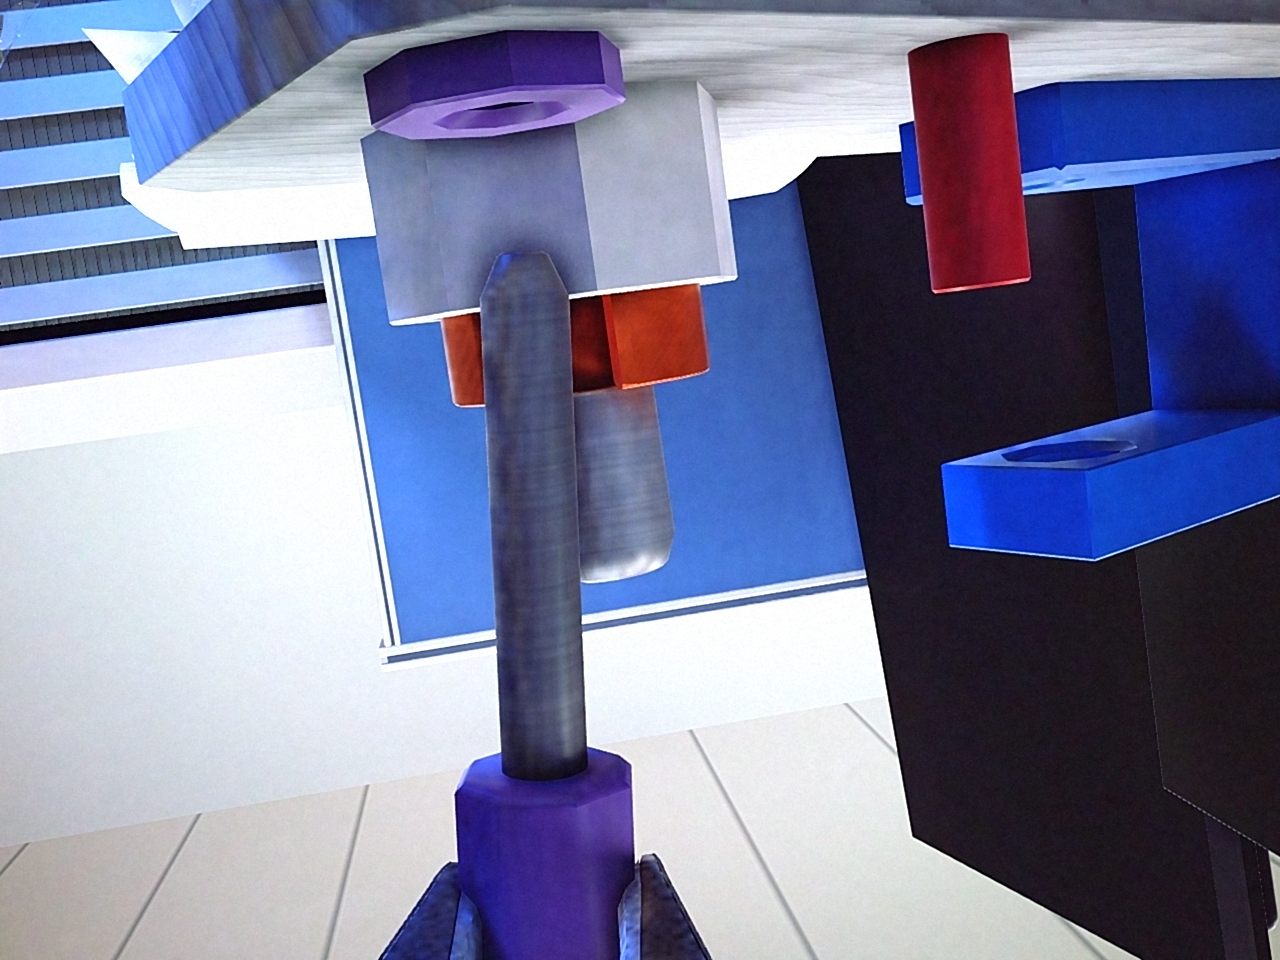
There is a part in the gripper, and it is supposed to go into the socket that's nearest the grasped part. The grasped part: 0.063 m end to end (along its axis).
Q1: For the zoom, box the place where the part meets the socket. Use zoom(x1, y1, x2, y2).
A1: zoom(0, 0, 770, 770)
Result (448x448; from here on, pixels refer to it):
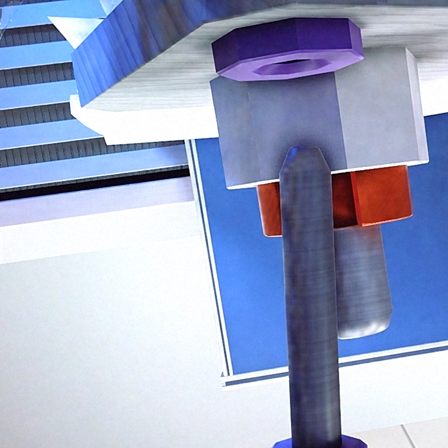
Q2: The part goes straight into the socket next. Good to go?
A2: Not yet. Tilt the part's rear end 6 deg to the right, pivoting on its leading end. Move the part 2 mm toward the viewer. Then guide it straight in.
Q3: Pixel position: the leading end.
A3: (304, 146)
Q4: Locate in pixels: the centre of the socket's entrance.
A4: (291, 67)
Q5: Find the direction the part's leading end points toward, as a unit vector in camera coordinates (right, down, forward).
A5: [-0.04, -1.00, -0.09]
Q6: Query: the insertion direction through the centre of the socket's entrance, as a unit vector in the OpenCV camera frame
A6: [-0.13, -0.98, -0.13]
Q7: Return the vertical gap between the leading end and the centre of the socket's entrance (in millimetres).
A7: 10 mm
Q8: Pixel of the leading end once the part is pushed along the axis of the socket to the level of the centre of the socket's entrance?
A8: (292, 69)
